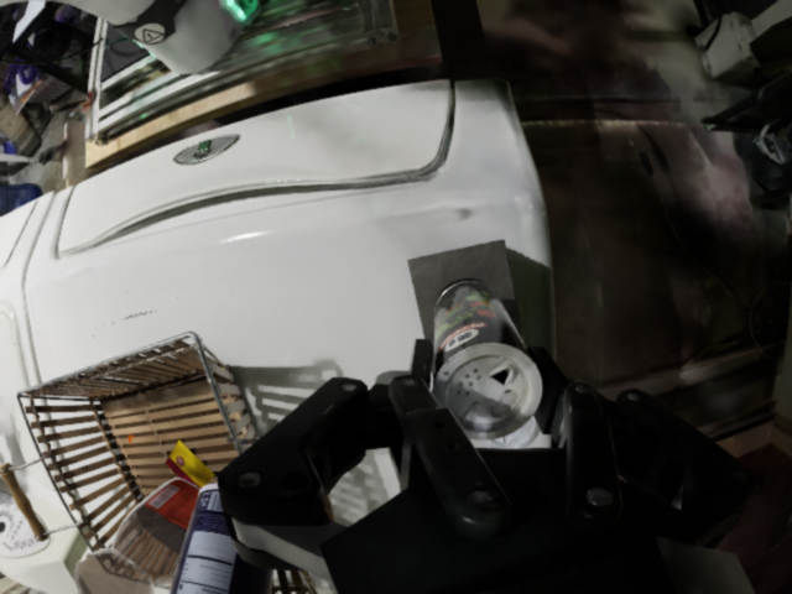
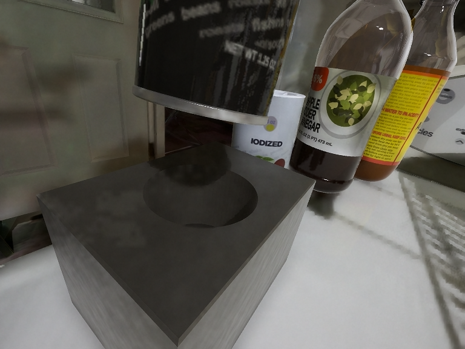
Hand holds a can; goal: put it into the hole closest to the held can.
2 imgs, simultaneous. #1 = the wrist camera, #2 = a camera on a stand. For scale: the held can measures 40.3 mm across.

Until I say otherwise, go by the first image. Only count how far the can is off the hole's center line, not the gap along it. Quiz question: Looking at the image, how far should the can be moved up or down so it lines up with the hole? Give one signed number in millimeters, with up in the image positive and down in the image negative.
-3 mm
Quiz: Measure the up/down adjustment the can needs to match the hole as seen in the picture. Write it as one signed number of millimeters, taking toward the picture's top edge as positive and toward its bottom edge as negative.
-3 mm
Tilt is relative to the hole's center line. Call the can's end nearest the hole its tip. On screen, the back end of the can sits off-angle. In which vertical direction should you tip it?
Up
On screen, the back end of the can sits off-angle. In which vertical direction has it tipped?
Down
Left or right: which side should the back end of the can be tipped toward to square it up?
Left
